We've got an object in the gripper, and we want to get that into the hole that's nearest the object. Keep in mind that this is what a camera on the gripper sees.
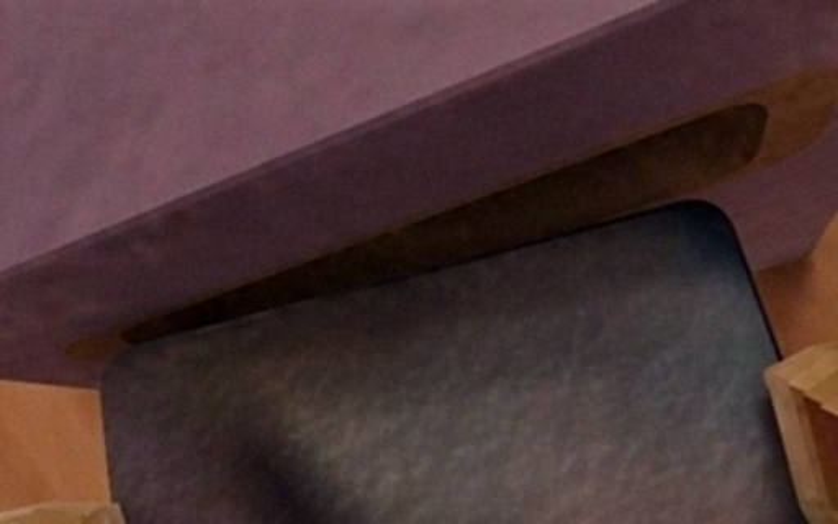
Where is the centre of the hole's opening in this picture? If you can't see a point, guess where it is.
(429, 252)
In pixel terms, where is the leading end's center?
(405, 283)
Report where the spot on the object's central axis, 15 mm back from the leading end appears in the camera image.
(431, 397)
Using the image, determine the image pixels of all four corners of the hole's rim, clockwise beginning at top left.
(100, 338), (773, 90), (756, 166), (204, 358)
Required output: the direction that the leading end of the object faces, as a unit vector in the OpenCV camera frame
[-0.23, -0.93, 0.28]
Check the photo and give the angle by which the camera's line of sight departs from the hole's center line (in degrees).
71
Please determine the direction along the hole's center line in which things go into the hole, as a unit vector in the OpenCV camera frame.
[-0.24, -0.92, 0.31]
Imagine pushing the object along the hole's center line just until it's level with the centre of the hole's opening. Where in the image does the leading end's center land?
(399, 260)
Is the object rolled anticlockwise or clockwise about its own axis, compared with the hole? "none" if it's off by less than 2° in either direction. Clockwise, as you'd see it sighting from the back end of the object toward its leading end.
Clockwise
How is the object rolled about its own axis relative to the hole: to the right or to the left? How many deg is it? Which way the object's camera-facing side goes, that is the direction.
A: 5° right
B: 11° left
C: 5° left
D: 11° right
D
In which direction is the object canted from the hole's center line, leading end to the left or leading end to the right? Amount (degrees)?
1° right
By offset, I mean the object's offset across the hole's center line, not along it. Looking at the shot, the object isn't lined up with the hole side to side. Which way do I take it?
Right
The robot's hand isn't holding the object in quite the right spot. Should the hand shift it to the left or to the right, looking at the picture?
It should shift it to the right.
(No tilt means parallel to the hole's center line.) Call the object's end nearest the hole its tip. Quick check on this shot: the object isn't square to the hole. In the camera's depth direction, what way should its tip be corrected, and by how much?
Away from the camera, 2°
